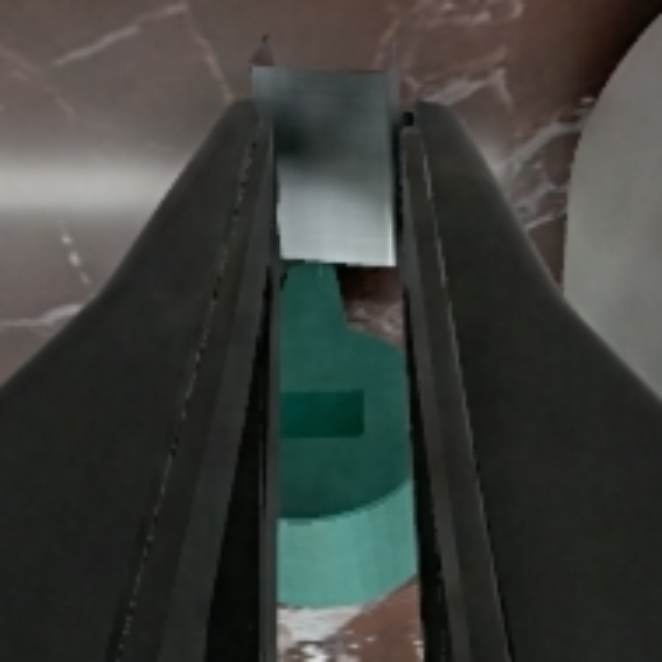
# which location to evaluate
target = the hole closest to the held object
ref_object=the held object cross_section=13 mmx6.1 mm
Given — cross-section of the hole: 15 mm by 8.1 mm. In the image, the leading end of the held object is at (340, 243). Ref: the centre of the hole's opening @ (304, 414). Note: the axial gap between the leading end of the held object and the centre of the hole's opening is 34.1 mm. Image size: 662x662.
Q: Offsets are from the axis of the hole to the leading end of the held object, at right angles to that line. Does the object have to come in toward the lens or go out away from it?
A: out
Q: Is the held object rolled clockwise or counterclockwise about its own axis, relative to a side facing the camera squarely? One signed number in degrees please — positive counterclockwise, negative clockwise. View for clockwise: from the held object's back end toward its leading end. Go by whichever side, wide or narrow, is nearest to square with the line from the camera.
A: -14
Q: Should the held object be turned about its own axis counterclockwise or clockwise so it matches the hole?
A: counterclockwise
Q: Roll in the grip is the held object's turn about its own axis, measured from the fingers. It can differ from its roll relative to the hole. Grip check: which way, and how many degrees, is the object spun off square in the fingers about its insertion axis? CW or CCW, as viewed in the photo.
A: CW 10°
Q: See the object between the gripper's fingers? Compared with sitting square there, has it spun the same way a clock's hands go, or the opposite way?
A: It has spun the same way as a clock's hands, by 10°.
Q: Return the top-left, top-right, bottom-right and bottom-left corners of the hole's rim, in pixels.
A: (249, 392), (363, 389), (364, 436), (244, 438)
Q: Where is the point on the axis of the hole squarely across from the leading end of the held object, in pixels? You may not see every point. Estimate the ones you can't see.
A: (271, 218)
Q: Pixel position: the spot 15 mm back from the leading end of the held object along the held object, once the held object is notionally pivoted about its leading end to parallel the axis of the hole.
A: (328, 125)
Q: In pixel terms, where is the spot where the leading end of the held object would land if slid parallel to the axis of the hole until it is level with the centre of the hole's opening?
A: (364, 439)
